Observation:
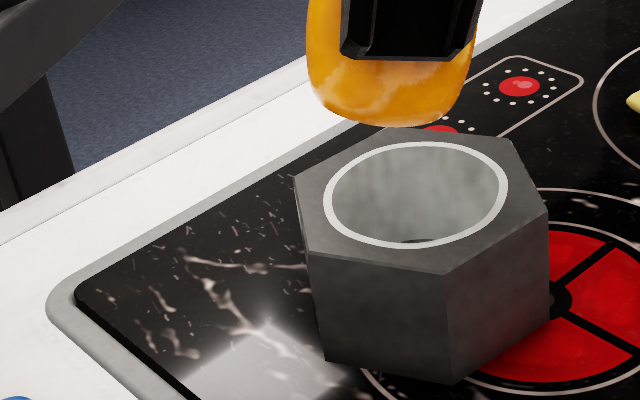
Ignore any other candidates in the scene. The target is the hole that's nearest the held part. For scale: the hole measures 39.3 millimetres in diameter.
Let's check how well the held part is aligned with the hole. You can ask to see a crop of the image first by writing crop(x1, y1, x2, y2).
crop(170, 0, 530, 360)
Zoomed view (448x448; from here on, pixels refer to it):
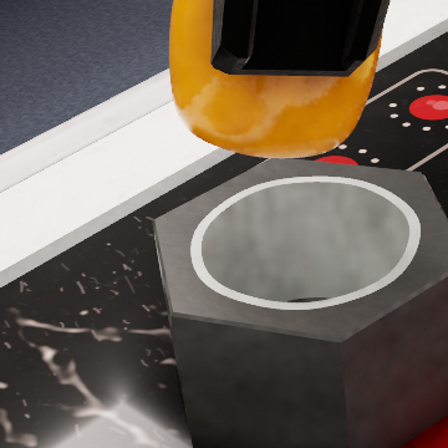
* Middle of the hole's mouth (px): (303, 238)
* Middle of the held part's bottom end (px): (259, 131)
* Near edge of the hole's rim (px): (311, 302)
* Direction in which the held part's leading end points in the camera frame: [-0.12, 0.88, 0.46]
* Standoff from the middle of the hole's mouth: 18.3 mm
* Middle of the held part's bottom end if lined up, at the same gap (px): (295, 154)
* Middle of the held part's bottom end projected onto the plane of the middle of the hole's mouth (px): (268, 213)
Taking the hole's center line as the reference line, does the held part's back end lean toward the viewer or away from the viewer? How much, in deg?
7 degrees away
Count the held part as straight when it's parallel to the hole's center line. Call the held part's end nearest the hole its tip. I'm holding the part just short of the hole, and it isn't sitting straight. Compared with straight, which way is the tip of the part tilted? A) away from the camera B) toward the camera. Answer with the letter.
B
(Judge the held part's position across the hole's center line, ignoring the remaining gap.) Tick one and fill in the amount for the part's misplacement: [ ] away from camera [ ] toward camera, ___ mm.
Away from camera, 9.6 mm
